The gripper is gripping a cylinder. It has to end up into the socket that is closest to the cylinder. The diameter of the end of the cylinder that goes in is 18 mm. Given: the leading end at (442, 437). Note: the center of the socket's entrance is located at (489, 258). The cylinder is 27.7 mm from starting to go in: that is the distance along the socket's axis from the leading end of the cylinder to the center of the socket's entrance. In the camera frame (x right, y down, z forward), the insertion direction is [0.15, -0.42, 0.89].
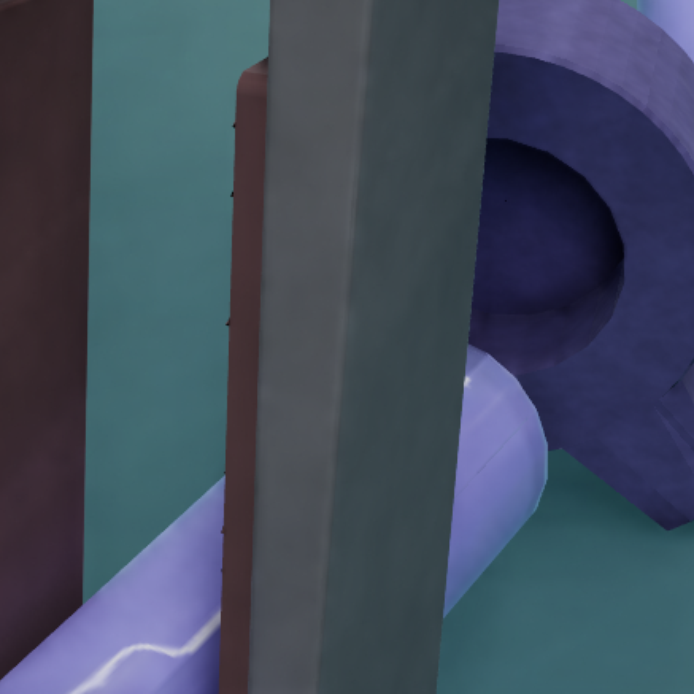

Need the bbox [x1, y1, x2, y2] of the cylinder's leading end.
[335, 326, 552, 546]
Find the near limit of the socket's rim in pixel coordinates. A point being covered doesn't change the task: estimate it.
(522, 142)
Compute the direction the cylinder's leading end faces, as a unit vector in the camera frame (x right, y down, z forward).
[0.38, -0.29, 0.88]
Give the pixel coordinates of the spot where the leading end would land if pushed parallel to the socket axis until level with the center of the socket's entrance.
(491, 263)
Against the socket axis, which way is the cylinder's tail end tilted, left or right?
left
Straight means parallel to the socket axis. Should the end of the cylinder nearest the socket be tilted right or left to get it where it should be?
left
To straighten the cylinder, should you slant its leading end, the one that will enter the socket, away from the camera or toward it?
toward
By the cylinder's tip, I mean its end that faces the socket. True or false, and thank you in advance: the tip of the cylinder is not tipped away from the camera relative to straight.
False
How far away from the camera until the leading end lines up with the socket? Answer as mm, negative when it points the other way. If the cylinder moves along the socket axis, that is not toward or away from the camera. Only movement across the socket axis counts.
-0.4
